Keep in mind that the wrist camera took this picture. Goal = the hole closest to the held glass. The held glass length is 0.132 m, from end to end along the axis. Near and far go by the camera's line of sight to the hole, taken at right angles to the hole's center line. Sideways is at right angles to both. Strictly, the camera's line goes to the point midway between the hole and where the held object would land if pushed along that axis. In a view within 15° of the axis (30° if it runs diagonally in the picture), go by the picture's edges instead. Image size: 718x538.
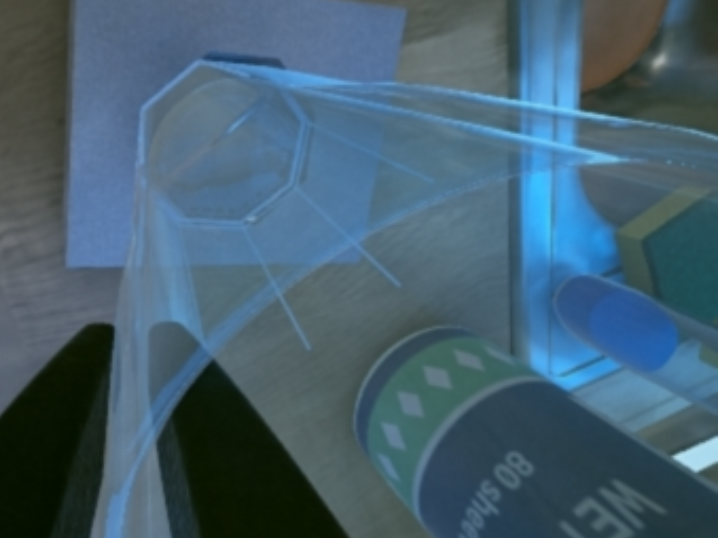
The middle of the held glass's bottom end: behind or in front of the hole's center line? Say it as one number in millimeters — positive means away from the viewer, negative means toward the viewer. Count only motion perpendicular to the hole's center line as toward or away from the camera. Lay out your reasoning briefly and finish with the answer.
Leading end at [220, 147], hole at [234, 142]
Gap along the axis ≈ 11.7 mm
Pushed straight in, it lands at [209, 142]
Its miss has a component of 22.7 px toward the viewer
Scale that way ≈ 2.49 px/mm
Offset = 22.7 / 2.49 = 9.1 mm
Final answer: -9.1
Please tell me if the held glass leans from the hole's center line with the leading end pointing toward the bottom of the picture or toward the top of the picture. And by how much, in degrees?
Up, 9°
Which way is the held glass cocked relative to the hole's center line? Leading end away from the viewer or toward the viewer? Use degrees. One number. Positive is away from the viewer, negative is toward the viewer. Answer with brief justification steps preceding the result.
Leading end at [220, 147]
50 mm back along its center line: [263, 201]
If it were straight, that would be at [285, 179]
The difference has a component of 8.8 px toward the viewer
At about 3.49 px/mm, that's 8.8 / 3.49 = 2.5 mm
Its tail end leans asin(2.5 / 50) = 3° that way, so its leading end points away from the viewer
Final answer: 3
